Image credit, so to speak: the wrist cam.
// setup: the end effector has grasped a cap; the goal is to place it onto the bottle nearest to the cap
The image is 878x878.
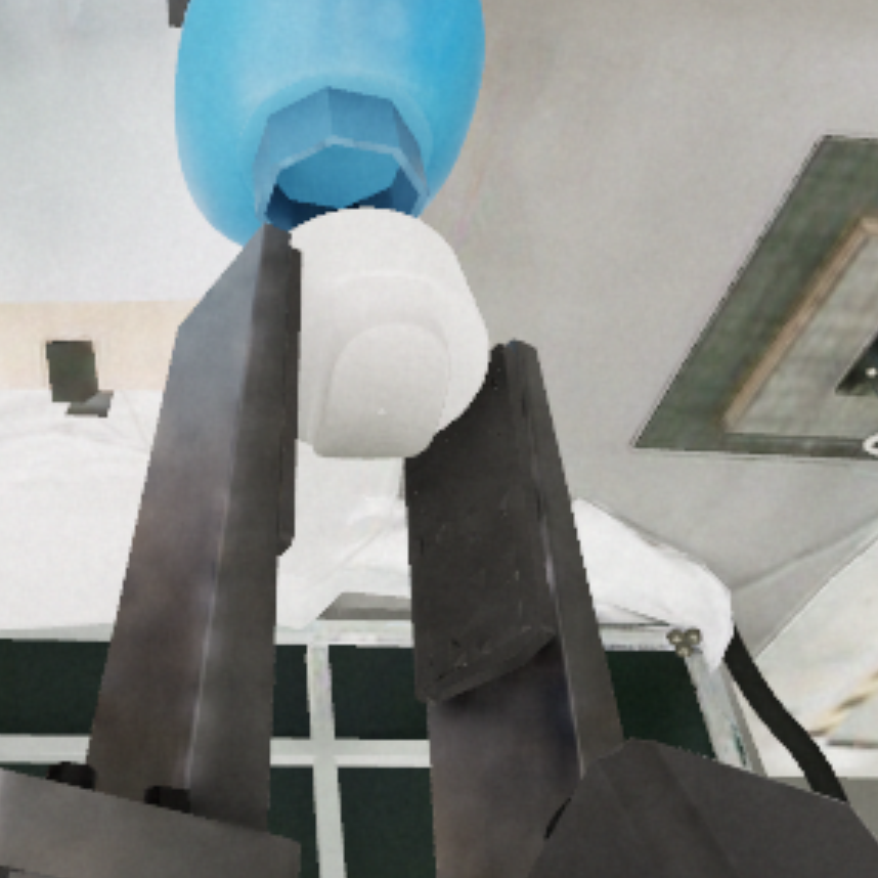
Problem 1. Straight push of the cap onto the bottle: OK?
Not yet. Tilt the cap's rear end 3.4° left and 9.8° away from the camera, pivoting on its leading end. Shift the cap 5.7 mm towards the camera. Then guide it straight on.
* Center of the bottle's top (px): [341, 205]
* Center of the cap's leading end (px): [355, 299]
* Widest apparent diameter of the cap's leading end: 215 px
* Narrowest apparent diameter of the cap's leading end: 171 px
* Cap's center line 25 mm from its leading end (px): [381, 414]
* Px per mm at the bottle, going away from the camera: 4.9
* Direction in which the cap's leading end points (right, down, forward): [-0.07, -0.58, 0.81]
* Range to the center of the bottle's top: 16.8 cm
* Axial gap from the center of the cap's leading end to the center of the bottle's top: 14.8 mm
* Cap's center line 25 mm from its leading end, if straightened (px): [373, 437]
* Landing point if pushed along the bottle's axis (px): [347, 231]
